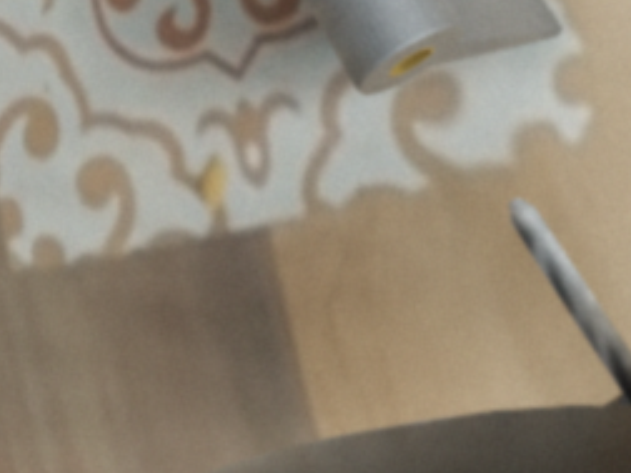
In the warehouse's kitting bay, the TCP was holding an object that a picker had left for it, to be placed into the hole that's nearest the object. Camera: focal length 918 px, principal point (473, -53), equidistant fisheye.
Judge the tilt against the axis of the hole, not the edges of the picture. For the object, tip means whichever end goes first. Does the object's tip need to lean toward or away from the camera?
It needs to lean toward the camera.
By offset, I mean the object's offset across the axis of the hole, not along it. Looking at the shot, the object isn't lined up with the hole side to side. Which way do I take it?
Left
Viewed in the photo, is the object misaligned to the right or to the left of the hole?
Right
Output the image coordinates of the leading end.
(513, 200)
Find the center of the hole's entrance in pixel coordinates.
(412, 61)
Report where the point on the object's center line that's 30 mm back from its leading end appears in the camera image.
(603, 336)
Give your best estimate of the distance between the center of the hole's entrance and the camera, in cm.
17.6 cm
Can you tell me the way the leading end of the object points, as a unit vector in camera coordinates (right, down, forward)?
[-0.52, -0.76, 0.39]
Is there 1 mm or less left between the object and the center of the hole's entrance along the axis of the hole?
No
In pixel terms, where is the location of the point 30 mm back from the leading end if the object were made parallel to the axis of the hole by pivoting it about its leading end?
(601, 336)
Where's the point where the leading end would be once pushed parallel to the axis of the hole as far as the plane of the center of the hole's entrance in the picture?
(421, 55)
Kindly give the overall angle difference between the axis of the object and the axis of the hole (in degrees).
5.2°
